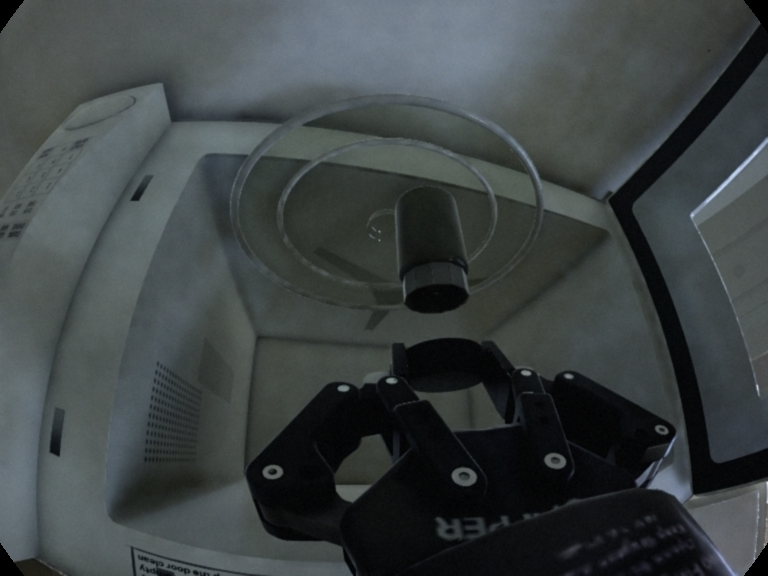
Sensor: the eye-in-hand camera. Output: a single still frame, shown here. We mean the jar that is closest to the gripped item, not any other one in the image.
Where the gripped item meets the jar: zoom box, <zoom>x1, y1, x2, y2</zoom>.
<zoom>360, 250, 520, 410</zoom>
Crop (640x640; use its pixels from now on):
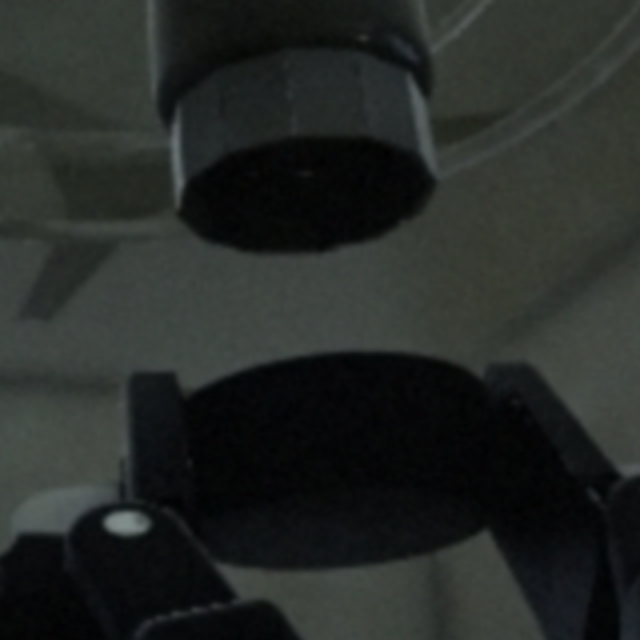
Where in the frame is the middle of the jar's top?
(307, 200)
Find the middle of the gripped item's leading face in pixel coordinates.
(330, 410)
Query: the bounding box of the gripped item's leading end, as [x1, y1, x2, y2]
[170, 345, 491, 461]
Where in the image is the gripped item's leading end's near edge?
(325, 346)
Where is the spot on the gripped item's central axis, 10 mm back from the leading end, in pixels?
(336, 481)
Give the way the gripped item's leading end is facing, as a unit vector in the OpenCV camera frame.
[0.00, -0.84, 0.54]
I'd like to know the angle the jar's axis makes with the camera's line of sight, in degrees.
63
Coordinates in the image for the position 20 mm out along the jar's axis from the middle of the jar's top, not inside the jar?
(321, 333)
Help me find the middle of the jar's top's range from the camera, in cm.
17.9 cm
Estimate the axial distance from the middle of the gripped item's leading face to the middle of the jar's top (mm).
30.1
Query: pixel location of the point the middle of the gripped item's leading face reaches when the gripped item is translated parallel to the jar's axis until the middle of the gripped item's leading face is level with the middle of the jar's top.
(310, 208)
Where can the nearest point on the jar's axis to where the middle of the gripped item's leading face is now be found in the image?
(328, 404)
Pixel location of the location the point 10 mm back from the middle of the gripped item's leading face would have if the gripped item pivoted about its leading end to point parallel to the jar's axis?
(337, 482)
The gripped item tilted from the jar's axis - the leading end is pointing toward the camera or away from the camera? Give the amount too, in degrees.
3 degrees away
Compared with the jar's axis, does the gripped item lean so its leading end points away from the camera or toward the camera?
away
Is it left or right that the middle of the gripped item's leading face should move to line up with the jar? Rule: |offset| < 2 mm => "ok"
ok
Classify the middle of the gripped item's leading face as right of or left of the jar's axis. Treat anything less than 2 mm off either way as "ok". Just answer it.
ok
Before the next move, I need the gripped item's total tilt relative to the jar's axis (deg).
3
